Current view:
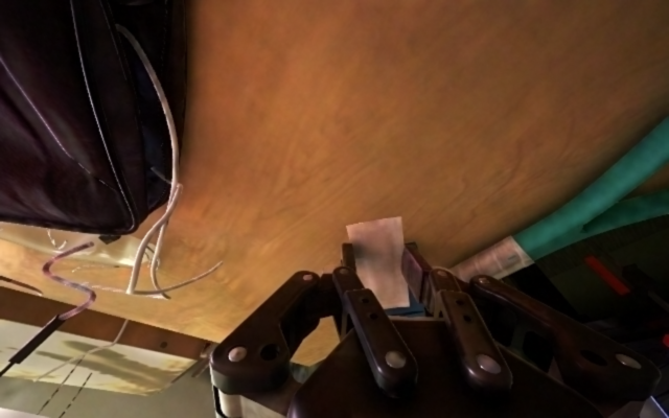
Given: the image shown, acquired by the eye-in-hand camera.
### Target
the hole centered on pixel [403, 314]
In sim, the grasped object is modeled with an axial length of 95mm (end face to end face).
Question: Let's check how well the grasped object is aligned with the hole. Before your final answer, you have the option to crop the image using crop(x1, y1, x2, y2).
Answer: crop(310, 180, 480, 350)
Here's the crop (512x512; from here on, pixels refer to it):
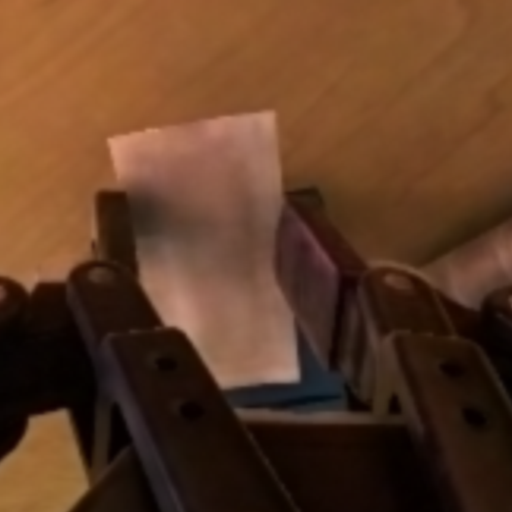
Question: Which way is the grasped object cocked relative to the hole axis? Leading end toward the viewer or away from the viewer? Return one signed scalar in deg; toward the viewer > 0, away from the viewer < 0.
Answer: 6
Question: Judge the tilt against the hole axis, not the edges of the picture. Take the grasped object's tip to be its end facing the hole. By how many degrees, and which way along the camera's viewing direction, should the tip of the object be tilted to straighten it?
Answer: 6° away from the camera
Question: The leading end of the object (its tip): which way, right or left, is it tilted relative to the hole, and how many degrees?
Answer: Left, 4°
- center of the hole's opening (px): [280, 405]
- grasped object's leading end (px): [235, 387]
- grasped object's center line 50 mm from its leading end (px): [214, 268]
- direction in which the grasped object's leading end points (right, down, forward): [0.22, 0.82, 0.53]
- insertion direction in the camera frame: [0.28, 0.74, 0.61]
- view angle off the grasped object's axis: 33°
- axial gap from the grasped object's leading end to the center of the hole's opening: 14.2 mm
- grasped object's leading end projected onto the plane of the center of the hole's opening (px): [242, 410]
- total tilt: 7°
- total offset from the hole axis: 11.2 mm
